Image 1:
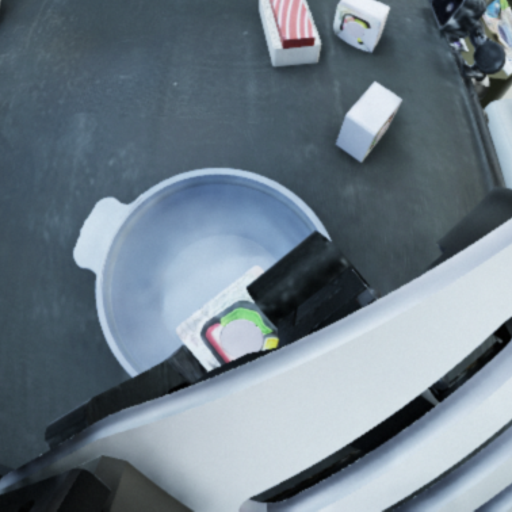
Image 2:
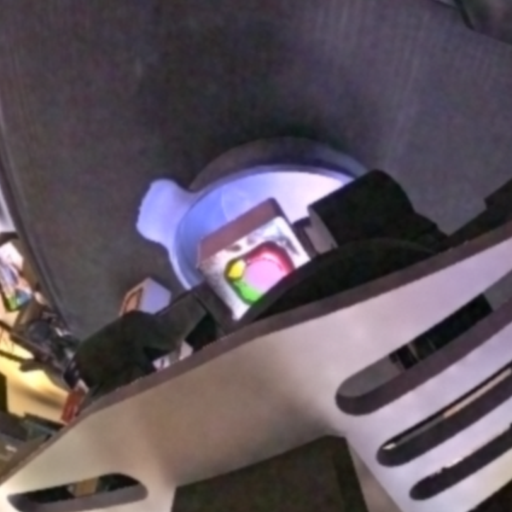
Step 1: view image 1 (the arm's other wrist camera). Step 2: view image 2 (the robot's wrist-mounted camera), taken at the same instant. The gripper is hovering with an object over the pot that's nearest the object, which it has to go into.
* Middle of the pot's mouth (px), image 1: [214, 283]
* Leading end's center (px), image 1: [249, 324]
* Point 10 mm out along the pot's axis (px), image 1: [212, 280]
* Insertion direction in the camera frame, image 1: [-0.03, 0.40, 0.91]
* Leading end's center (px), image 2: [256, 250]
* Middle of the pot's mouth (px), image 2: [285, 264]
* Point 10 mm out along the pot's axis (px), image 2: [286, 279]
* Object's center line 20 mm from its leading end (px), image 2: [261, 273]
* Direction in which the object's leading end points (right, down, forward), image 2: [-0.16, -0.34, 0.93]
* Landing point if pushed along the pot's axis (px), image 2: [257, 233]
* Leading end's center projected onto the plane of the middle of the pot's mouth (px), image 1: [250, 325]
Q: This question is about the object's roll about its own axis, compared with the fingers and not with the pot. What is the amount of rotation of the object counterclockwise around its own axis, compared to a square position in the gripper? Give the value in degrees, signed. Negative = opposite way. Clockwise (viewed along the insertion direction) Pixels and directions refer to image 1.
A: 1
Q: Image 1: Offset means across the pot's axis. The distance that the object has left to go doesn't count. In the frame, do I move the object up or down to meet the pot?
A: up
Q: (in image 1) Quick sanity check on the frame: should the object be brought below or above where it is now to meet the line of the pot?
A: Above
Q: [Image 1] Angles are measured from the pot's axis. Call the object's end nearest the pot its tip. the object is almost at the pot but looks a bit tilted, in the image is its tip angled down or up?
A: its tip is angled up.
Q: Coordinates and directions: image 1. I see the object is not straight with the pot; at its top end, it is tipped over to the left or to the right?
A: It is tipped to the left.
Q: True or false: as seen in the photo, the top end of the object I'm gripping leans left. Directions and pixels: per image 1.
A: True
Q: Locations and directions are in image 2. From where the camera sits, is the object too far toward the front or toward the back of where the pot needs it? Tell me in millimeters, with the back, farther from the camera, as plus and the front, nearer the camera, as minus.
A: -21.6 mm
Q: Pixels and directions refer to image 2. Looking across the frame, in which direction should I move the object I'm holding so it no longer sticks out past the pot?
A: To the right.
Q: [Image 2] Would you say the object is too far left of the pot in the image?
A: Yes
